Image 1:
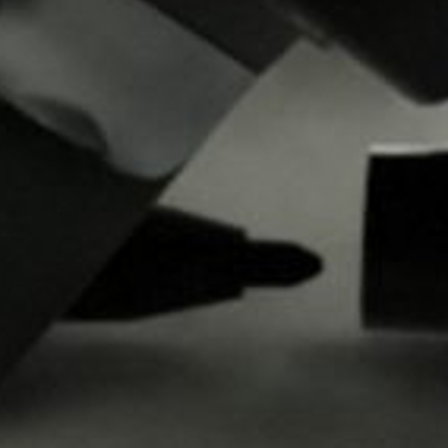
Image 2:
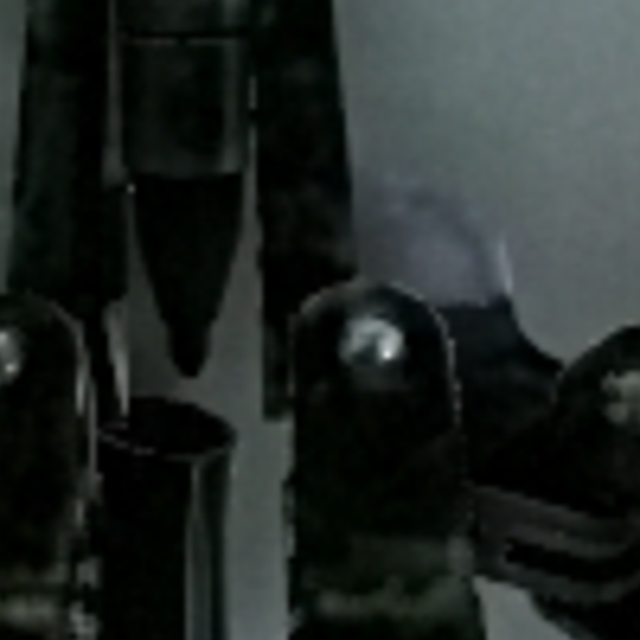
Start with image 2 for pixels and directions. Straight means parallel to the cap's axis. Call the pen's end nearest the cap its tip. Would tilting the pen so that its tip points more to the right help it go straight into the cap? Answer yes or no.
no
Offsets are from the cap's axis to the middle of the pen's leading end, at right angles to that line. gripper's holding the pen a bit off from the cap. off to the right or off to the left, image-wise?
to the right
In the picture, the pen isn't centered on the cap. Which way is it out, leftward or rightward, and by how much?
Rightward, 2.1 mm
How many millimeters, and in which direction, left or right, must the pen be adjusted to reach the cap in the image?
2.1 mm, left
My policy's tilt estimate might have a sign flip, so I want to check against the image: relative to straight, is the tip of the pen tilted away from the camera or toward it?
The tip is tilted away from the camera.
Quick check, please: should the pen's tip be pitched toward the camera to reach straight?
Yes
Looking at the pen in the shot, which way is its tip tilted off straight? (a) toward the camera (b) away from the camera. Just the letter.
b
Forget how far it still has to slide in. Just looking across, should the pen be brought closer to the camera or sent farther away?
closer
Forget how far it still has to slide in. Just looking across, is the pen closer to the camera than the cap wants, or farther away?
farther away
